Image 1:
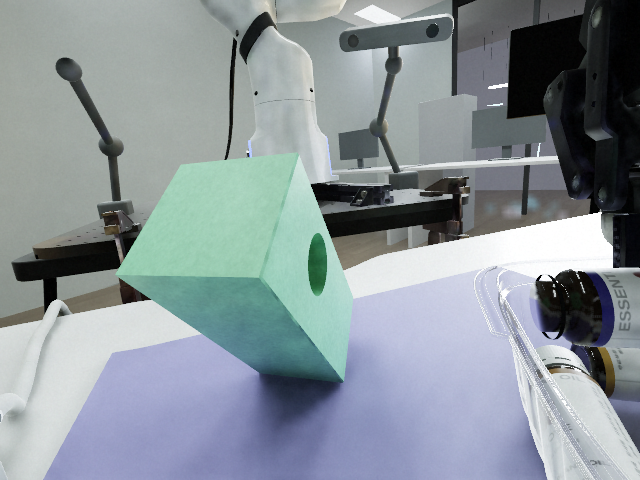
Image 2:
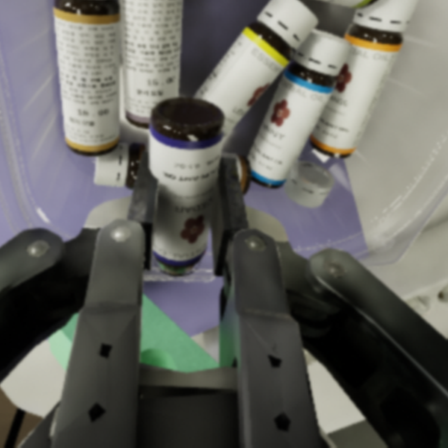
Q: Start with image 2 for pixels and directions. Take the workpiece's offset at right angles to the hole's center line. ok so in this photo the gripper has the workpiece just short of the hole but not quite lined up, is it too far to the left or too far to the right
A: too far to the right
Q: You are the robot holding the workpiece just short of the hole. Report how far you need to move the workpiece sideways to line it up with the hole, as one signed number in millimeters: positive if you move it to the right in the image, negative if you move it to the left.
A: -2.0 mm
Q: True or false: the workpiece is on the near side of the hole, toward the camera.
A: False
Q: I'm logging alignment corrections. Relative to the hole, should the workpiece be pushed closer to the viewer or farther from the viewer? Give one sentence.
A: It should be pushed closer to the viewer.
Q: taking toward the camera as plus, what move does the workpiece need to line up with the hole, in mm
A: +13.0 mm
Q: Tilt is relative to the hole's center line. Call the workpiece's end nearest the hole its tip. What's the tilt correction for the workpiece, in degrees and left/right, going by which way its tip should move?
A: 4° left
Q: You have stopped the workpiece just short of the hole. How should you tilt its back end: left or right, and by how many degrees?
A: Right, 4°
